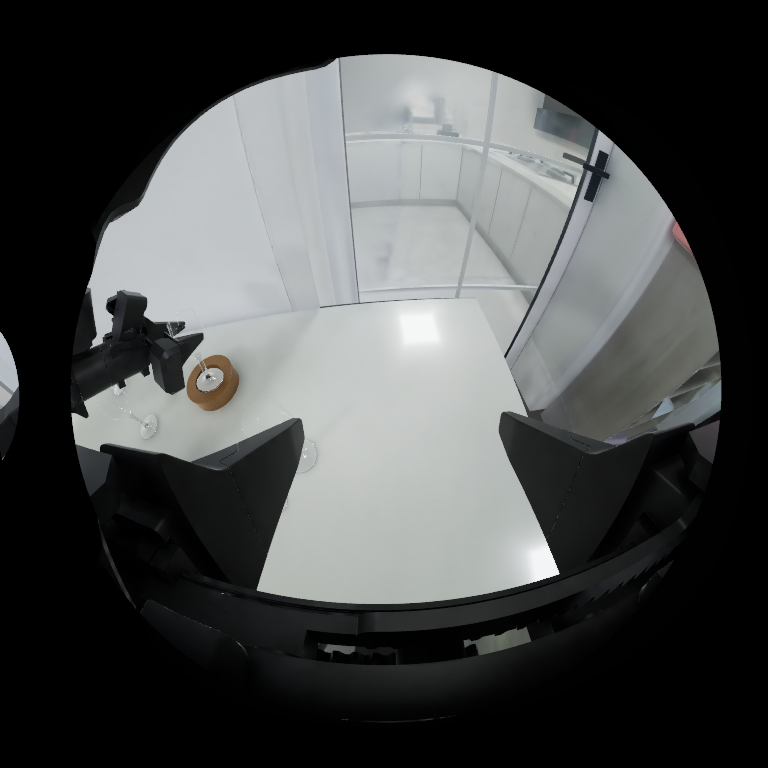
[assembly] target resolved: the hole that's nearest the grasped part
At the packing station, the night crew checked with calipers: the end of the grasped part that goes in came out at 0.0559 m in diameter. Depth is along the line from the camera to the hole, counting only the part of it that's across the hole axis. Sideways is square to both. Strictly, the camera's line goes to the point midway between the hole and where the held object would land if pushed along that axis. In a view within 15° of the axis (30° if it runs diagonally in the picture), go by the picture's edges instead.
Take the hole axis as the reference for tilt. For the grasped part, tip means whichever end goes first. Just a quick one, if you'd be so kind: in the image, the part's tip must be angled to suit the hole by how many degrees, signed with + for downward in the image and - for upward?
-11°
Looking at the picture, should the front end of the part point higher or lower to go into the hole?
higher
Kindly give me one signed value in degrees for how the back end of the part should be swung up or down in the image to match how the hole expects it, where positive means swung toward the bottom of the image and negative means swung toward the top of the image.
+11°
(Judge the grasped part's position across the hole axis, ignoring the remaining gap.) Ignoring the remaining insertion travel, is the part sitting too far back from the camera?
No.
